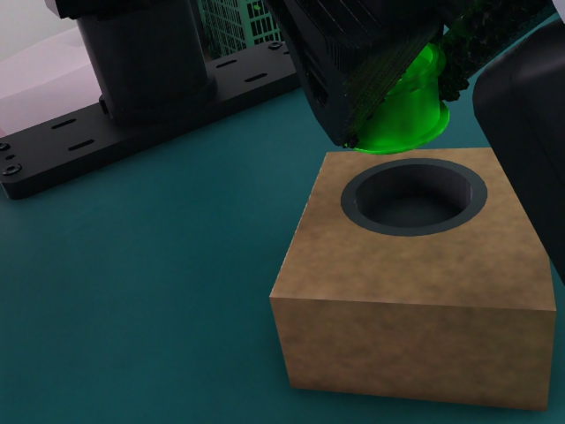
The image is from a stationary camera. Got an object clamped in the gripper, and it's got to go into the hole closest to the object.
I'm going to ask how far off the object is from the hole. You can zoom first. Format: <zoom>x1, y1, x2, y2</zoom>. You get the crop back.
<zoom>270, 40, 510, 280</zoom>
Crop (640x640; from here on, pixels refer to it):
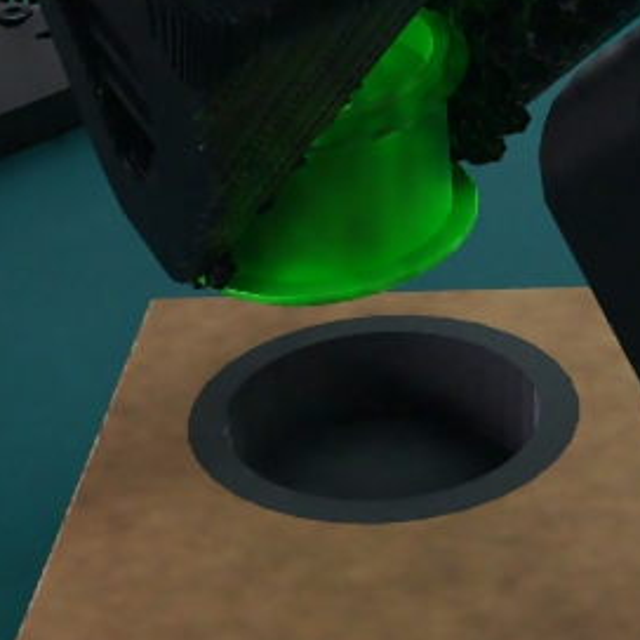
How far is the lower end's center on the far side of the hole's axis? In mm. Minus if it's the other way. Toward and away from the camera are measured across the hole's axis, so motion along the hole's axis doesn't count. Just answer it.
8.2
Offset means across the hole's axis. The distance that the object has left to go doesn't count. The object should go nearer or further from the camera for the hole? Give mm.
Nearer, 8.2 mm.
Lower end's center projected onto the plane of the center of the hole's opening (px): (335, 376)
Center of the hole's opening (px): (378, 409)
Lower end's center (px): (323, 229)
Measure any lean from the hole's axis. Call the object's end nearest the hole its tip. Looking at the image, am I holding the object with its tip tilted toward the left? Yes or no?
No
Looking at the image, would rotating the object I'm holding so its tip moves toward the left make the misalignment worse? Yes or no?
No
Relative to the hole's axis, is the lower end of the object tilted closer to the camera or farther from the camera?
Farther
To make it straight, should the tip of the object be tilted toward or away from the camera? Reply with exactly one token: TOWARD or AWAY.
TOWARD
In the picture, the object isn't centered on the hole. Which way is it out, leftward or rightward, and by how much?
Leftward, 4.7 mm
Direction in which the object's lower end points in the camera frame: [0.22, 0.76, 0.61]
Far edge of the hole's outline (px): (371, 332)
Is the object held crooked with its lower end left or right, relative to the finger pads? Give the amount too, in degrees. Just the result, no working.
Right, 0.4°
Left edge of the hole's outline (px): (222, 421)
